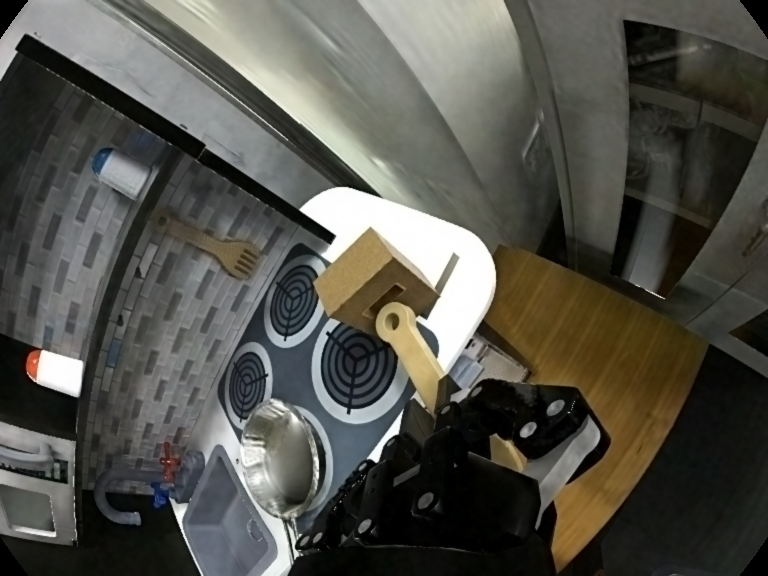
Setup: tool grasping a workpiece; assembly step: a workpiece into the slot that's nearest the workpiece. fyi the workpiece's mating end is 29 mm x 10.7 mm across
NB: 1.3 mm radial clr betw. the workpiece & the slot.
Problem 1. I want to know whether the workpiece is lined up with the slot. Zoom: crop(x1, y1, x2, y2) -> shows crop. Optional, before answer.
crop(330, 270, 480, 420)
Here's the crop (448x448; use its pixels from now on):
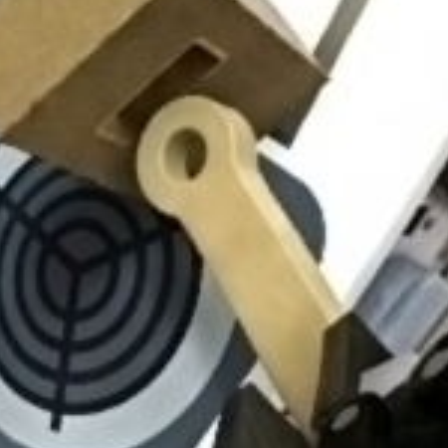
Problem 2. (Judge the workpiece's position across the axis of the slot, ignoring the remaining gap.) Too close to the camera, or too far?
Too far.
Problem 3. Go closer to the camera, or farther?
Closer.
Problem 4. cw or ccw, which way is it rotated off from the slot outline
ccw
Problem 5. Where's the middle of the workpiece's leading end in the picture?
(168, 115)
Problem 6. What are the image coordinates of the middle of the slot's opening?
(161, 93)
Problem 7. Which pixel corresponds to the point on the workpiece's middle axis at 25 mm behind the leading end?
(214, 191)
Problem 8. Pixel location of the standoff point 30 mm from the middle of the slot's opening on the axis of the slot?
(219, 186)
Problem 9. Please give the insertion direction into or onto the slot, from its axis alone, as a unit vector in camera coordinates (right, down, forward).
[-0.44, -0.67, 0.60]
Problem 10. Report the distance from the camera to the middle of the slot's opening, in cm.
22.8 cm
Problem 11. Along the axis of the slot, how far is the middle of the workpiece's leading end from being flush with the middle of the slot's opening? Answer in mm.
2.1 mm
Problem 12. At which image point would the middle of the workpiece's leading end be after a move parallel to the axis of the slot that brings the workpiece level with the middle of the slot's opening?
(165, 110)
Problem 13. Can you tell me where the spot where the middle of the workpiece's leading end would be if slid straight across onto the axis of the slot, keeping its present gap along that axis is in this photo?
(165, 99)
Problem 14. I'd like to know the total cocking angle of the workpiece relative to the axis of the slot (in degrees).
1.4
